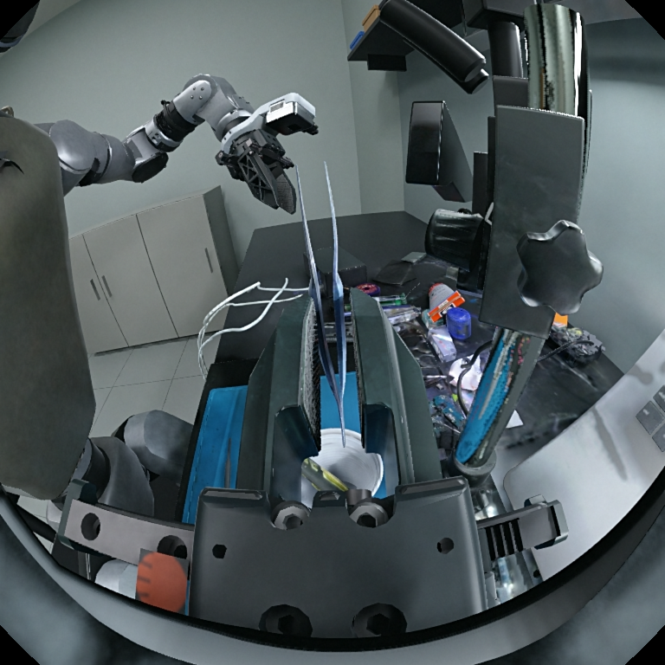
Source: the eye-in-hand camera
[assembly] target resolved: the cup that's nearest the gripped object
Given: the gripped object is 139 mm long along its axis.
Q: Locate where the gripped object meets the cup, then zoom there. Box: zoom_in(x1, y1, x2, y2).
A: zoom_in(220, 340, 480, 600)
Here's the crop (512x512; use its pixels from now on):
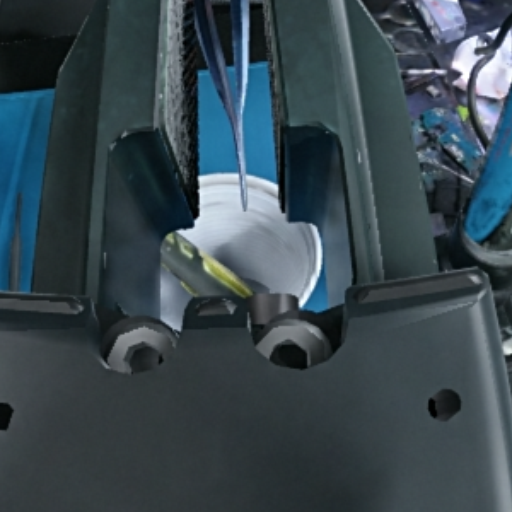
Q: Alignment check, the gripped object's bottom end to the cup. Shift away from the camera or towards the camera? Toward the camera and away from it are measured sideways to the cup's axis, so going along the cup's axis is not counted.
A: away
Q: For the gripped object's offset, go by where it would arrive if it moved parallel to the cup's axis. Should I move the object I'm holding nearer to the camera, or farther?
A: I should move it farther.
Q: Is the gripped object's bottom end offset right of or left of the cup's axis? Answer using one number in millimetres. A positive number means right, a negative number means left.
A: 10
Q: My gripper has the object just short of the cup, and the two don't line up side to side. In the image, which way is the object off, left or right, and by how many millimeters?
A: Right, 10 mm
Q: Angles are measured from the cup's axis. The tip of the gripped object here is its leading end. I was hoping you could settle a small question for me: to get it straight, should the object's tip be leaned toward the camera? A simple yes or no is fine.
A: Yes
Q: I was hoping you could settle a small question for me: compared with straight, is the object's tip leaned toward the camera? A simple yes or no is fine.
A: No
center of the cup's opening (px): [219, 250]
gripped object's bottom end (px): [245, 200]
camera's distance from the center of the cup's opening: 21.4 cm
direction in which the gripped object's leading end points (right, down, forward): [0.09, 0.78, 0.62]
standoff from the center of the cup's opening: 42 mm
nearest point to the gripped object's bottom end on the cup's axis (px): [205, 179]
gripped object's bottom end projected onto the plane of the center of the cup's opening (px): [253, 269]
